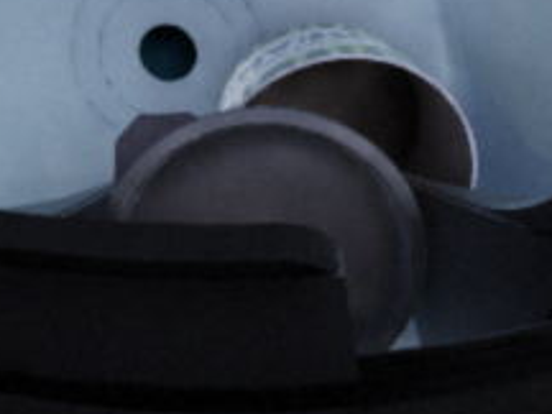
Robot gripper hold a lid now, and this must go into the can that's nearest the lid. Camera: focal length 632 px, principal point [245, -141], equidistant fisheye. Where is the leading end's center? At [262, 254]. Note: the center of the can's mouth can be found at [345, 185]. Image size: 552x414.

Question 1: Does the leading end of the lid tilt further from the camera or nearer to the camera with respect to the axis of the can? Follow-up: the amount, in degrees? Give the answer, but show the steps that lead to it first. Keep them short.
If it were straight, the lid would be seen about 28° from end-on
It's seen about 15° from end-on
Its rear end leans 28 - 15 = 13° nearer to the camera, so its leading end points further from the camera
Final answer: further, 13 deg
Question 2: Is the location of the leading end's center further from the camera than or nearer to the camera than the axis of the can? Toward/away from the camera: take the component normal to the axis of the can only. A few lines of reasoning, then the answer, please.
Leading end at [262, 254], can at [345, 185]
Gap along the axis ≈ 11.0 mm
Pushed straight in, it lands at [261, 232]
Its miss has a component of 30.5 px further from the camera
Scale that way ≈ 3.88 px/mm
Offset = 30.5 / 3.88 = 7.9 mm
Final answer: further
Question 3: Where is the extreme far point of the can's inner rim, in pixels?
[363, 292]
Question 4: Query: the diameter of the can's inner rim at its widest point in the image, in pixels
266 px
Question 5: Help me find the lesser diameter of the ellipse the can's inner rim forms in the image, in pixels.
231 px
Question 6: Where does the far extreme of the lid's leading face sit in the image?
[286, 369]
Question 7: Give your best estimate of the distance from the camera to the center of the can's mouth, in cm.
14.7 cm
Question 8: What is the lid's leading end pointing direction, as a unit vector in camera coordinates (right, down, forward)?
[0.02, 0.35, 0.94]
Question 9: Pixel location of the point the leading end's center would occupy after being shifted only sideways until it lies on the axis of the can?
[352, 204]
